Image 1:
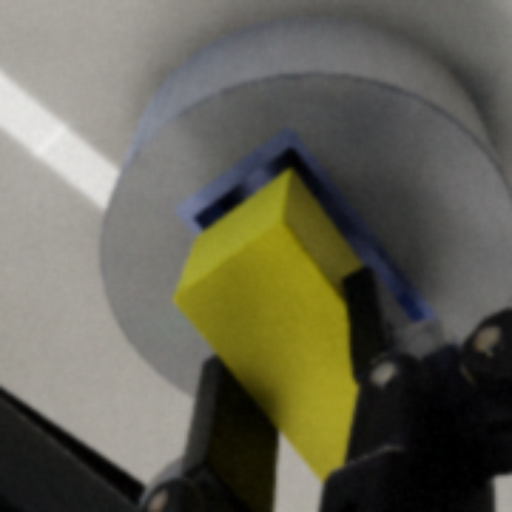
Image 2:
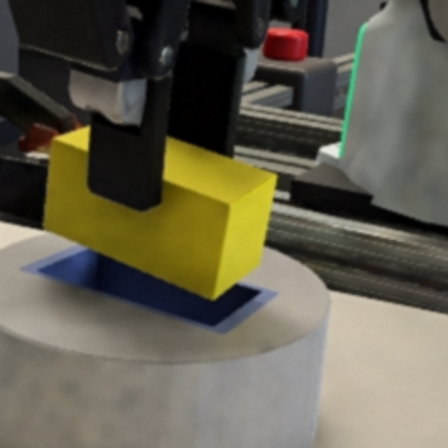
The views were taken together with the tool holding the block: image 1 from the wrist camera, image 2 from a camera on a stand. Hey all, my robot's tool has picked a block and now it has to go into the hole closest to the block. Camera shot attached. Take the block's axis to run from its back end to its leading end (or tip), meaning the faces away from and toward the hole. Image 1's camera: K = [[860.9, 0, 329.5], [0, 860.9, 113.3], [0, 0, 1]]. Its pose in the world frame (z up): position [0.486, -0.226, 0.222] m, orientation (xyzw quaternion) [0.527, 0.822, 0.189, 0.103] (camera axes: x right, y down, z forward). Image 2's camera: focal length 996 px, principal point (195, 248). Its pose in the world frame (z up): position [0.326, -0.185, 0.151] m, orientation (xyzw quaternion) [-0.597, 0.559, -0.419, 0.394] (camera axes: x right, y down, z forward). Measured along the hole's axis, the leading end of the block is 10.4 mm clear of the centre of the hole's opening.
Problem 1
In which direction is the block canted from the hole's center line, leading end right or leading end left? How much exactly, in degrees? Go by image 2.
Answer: 4° left

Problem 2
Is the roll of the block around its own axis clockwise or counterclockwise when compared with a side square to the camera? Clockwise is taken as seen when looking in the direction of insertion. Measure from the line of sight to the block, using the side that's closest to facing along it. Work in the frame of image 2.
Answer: Clockwise

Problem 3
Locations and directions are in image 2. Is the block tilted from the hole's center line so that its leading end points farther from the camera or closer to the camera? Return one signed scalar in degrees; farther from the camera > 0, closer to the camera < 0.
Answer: 6

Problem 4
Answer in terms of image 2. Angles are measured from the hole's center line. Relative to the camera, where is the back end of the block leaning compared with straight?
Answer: Toward the camera

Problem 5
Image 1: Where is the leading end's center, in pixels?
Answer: (312, 294)

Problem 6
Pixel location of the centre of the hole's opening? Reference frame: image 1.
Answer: (313, 269)

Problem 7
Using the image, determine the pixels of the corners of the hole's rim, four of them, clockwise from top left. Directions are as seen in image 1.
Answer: (187, 212), (294, 147), (430, 322), (330, 376)

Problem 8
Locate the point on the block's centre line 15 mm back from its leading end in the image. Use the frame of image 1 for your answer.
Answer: (312, 328)

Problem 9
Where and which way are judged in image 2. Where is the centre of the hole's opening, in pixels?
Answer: (150, 281)

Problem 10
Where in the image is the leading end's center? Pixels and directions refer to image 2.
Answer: (152, 248)

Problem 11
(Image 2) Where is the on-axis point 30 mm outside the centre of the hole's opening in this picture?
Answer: (155, 184)

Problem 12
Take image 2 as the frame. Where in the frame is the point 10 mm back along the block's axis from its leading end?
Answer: (156, 217)

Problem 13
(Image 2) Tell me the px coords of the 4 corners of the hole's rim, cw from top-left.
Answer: (34, 270), (99, 244), (268, 292), (211, 326)

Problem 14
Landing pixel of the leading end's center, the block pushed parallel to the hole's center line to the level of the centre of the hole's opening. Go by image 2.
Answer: (151, 281)

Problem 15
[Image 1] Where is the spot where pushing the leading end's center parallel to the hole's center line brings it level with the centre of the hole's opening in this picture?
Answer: (312, 269)

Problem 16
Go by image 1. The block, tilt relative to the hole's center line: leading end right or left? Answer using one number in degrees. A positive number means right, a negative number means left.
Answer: 1

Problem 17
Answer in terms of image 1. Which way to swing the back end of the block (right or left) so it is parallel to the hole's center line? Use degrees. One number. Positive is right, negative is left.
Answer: 1
